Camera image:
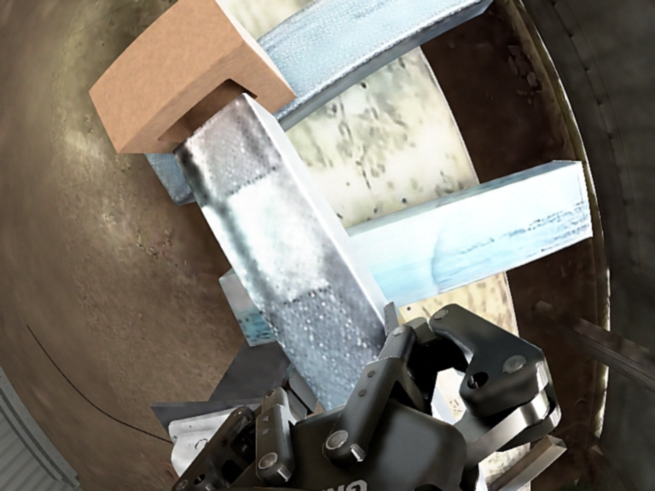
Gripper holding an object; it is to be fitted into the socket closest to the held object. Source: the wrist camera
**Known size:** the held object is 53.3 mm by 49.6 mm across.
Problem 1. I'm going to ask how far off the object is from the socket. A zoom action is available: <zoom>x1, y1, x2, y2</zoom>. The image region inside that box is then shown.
<zoom>10, 70, 410, 470</zoom>
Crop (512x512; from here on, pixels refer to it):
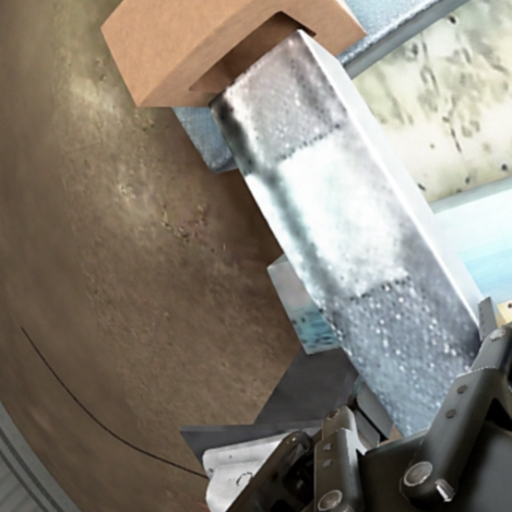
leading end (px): [277, 80]
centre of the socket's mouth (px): [255, 58]
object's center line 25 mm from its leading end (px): [300, 122]
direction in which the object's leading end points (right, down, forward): [-0.52, -0.86, 0.02]
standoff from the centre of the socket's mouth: 14.5 mm
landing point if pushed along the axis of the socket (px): [262, 57]
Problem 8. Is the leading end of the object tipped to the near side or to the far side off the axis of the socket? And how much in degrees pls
10° to the far side
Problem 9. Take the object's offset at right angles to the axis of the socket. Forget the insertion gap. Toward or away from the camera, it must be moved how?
Toward the camera
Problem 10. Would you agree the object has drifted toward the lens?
No
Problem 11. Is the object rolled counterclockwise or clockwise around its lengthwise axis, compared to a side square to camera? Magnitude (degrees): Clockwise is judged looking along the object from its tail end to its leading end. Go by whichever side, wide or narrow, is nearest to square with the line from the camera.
17° counterclockwise
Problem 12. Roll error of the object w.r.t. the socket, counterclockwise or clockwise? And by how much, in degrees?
1° clockwise
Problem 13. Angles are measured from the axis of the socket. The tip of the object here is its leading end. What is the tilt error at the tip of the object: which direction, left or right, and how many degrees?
Right, 3°
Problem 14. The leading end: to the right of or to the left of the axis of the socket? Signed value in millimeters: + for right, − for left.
3.0
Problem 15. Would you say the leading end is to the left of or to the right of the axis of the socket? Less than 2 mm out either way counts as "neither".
right
